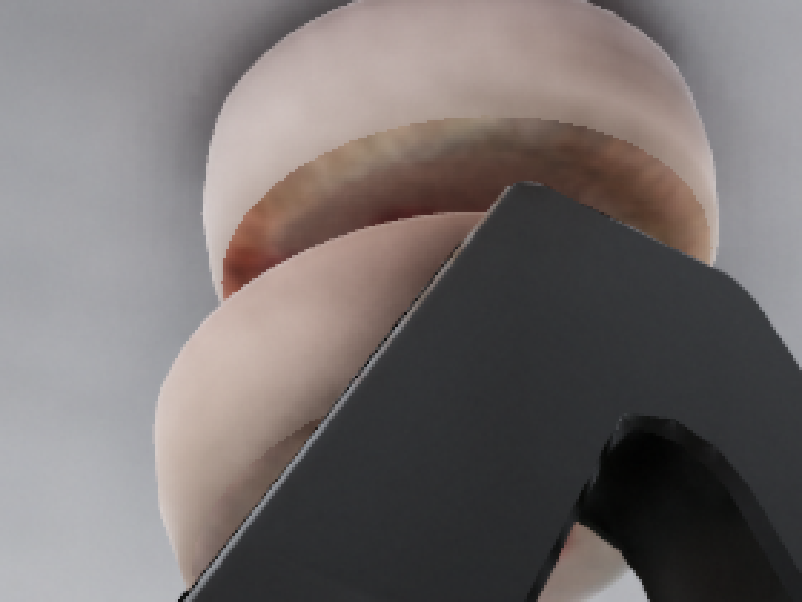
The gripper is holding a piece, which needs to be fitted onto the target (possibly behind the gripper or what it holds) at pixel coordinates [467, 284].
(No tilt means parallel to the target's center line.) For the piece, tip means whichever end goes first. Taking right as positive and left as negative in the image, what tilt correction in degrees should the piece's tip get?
10°

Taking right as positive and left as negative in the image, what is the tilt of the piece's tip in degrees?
-10°

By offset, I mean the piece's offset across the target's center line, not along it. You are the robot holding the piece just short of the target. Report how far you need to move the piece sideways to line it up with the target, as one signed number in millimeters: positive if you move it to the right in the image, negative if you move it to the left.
+4 mm

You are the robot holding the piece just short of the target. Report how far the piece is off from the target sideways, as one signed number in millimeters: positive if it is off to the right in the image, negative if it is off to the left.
-4 mm

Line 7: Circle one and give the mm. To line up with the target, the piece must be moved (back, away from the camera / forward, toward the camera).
Forward, toward the camera, 2 mm

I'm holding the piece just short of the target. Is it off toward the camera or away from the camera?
It's off away from the camera.
